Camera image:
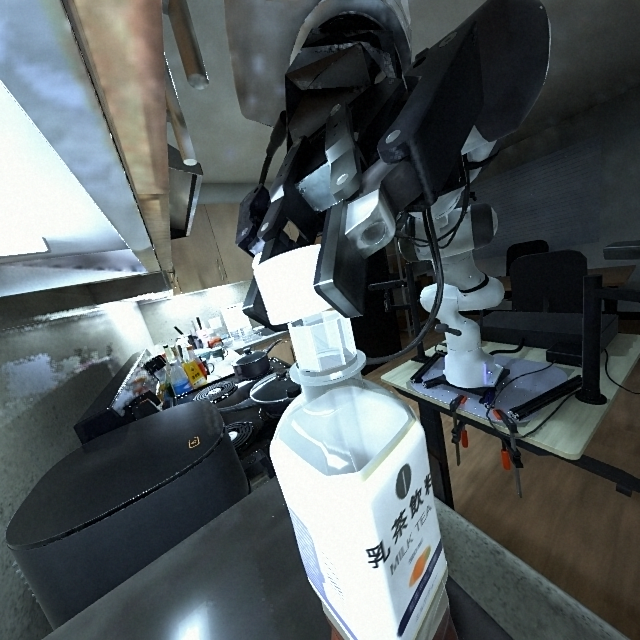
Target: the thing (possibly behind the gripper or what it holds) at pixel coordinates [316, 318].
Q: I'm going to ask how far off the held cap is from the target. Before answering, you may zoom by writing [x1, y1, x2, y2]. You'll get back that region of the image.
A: [250, 240, 370, 360]
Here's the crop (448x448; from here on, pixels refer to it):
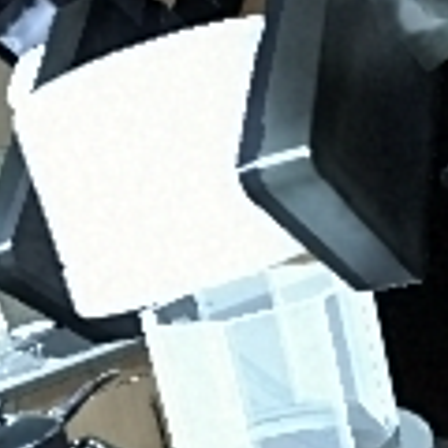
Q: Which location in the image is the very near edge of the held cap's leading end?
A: [226, 283]
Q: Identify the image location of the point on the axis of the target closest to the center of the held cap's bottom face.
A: [240, 255]
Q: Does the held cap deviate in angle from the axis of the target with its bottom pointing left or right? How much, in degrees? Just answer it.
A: Right, 5 degrees
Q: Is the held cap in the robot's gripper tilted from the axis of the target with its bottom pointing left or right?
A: Right
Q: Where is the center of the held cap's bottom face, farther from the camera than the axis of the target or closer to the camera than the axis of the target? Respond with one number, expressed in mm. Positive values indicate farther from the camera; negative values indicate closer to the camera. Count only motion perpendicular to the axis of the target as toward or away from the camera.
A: -4.3
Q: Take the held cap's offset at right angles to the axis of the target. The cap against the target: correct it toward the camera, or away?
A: away
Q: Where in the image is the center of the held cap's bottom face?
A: [225, 265]
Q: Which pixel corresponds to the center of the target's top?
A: [249, 292]
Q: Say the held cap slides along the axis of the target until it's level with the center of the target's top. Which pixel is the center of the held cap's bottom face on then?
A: [234, 303]
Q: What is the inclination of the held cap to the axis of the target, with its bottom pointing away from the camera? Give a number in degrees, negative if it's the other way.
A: -3
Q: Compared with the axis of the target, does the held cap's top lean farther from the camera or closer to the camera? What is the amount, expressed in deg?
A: Farther, 3 degrees
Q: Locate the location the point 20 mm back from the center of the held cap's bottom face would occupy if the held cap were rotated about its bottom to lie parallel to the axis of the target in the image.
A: [179, 74]
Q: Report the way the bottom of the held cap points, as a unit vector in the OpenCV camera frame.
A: [0.30, 0.94, 0.15]
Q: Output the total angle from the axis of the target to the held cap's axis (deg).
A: 6 degrees
